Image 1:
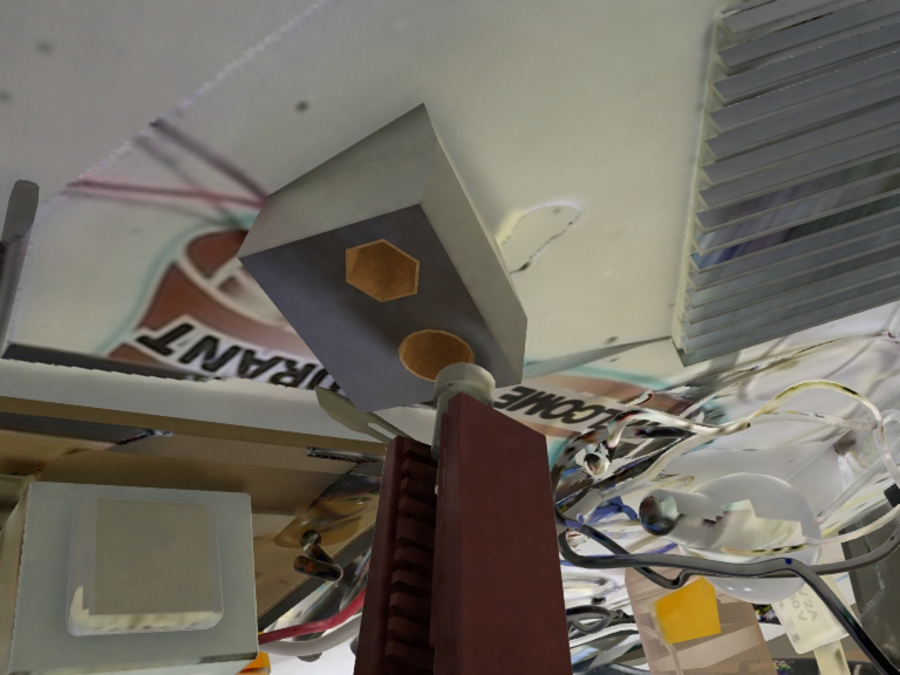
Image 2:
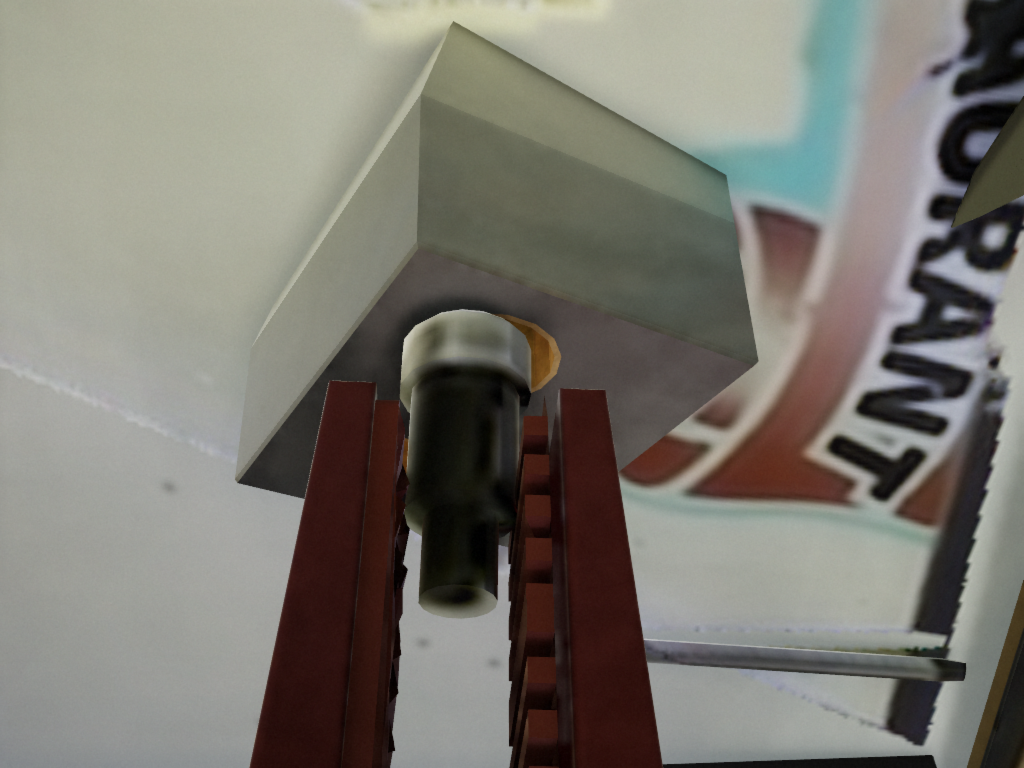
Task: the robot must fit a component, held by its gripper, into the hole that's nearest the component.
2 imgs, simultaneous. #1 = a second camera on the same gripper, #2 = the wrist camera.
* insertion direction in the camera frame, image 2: [-0.03, -0.83, 0.56]
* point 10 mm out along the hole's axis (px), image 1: [429, 393]
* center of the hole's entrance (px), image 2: [482, 360]
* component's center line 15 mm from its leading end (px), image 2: [462, 473]
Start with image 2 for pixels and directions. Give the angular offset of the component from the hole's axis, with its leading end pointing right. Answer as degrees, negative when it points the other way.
2
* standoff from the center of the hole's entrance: 2.9 mm
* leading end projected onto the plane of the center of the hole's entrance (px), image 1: [467, 369]
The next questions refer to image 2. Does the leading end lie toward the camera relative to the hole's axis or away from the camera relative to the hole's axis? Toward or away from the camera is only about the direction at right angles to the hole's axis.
toward
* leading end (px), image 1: [465, 379]
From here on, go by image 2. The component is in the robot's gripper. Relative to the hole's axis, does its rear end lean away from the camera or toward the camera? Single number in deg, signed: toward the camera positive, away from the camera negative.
1
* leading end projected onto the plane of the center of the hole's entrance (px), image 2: [467, 320]
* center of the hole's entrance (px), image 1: [436, 357]
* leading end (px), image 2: [467, 343]
